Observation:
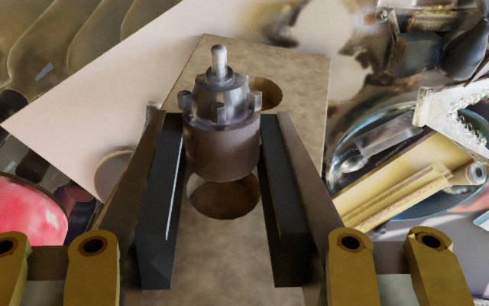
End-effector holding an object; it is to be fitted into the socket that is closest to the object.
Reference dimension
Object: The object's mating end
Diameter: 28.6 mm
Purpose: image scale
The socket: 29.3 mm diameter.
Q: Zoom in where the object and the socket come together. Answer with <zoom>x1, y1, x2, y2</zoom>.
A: <zoom>100, 0, 390, 290</zoom>
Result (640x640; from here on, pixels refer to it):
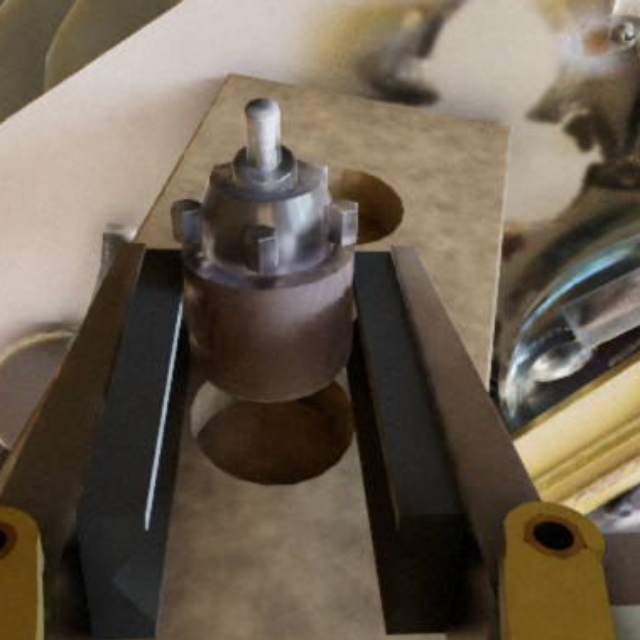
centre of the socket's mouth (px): (273,416)
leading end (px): (271,358)
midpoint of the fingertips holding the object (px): (268,301)
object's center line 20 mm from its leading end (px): (268,261)
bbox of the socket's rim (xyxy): [191, 356, 354, 484]
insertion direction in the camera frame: [-0.09, 0.69, 0.72]
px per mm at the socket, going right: 5.6
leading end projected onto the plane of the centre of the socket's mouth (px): (270,378)
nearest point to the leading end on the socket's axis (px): (275,396)
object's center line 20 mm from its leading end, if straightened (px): (278,276)
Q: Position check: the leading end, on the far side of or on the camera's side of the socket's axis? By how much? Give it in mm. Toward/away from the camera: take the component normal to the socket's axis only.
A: far side, 8.9 mm
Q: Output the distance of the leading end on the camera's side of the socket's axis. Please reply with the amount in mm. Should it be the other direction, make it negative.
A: -8.9
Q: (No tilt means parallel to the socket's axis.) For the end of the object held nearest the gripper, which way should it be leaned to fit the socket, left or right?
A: right
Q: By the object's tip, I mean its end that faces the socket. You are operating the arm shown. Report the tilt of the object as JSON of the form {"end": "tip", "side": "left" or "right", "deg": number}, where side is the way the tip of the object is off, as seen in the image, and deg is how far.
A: {"end": "tip", "side": "right", "deg": 5}
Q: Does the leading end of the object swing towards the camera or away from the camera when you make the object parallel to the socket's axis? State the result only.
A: away
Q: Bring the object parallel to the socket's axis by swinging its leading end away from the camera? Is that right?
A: yes
